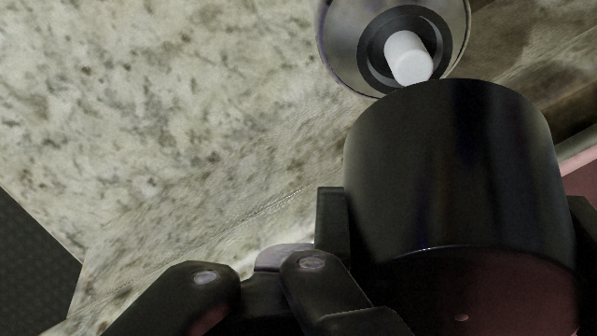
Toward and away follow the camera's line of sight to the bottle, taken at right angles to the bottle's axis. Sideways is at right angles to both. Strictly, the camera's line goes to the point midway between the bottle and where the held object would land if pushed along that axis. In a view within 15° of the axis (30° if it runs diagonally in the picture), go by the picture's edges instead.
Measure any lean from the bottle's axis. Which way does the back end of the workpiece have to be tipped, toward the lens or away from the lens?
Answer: Toward the lens
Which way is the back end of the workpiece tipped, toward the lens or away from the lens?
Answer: Away from the lens
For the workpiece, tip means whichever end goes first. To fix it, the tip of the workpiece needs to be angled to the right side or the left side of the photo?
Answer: It needs to be angled to the left side.
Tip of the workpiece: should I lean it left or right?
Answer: Left.
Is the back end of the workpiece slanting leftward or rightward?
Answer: It slants leftward.
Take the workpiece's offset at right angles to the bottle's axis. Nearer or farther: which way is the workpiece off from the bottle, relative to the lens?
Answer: Farther
